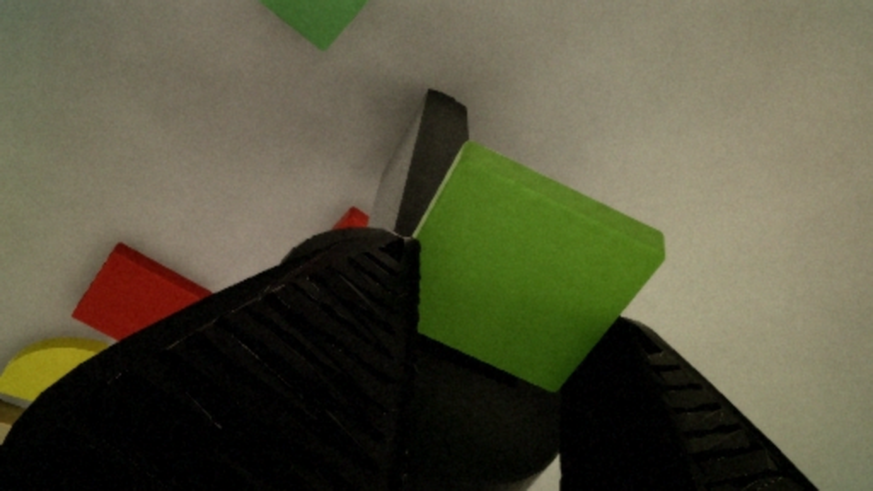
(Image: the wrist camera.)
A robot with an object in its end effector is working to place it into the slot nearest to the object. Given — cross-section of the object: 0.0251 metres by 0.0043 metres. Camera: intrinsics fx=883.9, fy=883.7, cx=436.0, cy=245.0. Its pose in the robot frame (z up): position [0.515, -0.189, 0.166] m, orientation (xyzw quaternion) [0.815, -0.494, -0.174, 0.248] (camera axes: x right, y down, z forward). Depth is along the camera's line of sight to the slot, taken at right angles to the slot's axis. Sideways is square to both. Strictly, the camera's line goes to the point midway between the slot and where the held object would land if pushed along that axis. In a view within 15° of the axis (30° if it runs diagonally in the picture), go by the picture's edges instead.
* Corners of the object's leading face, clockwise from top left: (380, 291), (557, 371), (555, 395), (373, 313)
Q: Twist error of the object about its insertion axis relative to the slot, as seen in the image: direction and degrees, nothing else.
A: clockwise 5°
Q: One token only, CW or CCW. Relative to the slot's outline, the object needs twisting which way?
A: CCW
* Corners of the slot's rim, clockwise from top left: (342, 287), (516, 359), (517, 390), (336, 316)
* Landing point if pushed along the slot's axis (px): (443, 377)
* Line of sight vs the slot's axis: 53°
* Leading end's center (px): (468, 343)
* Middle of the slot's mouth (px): (430, 338)
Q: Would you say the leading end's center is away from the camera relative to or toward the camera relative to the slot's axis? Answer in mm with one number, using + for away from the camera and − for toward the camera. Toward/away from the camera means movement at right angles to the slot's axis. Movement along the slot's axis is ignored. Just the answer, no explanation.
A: -5
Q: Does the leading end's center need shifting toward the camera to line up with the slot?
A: No
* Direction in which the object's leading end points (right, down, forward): [-0.41, 0.69, 0.60]
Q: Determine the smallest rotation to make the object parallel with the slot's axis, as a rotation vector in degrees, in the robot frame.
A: [0, 4, -3]
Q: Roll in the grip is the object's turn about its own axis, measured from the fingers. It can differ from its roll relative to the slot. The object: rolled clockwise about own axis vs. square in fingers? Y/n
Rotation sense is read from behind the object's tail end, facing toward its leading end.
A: Yes
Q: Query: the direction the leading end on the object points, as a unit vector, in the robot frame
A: [-1.00, -0.05, -0.07]
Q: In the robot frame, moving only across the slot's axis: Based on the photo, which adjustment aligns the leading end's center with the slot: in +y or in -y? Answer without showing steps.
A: +y
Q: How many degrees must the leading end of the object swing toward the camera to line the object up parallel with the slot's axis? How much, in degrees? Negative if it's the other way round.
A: +5
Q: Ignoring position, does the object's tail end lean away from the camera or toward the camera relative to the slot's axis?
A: Toward
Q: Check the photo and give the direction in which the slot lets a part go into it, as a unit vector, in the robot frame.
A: [-1.00, 0.00, 0.00]
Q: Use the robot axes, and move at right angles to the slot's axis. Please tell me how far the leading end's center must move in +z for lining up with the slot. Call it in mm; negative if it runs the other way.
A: -6
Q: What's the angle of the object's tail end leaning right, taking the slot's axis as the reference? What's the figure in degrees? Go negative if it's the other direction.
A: -1
